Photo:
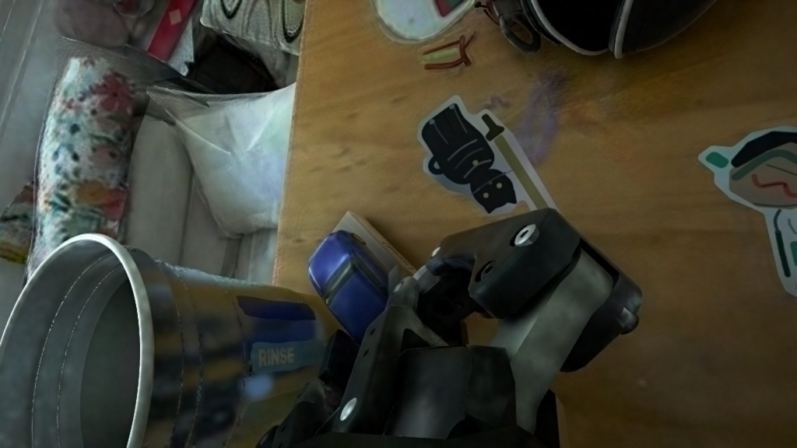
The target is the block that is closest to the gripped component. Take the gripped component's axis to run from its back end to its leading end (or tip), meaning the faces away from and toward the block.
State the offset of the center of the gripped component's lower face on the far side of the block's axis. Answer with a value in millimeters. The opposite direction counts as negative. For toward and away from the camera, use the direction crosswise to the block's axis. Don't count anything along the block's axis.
-2.8
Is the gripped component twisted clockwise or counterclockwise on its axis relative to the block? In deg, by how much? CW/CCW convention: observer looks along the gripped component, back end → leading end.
0°
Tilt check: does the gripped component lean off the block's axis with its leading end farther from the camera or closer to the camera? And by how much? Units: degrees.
0°
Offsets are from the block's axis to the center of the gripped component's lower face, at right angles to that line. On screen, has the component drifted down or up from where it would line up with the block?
Down
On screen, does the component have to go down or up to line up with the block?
Up
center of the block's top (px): [375, 272]
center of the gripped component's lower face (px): [369, 291]
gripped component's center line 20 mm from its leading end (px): [344, 289]
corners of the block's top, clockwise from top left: [347, 209], [442, 306], [409, 346], [321, 244]
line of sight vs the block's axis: 33°
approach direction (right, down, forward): [0.49, 0.21, 0.85]
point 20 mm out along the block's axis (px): [352, 267]
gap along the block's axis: 7.1 mm
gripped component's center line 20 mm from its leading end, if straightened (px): [344, 288]
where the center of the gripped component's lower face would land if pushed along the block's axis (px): [377, 292]
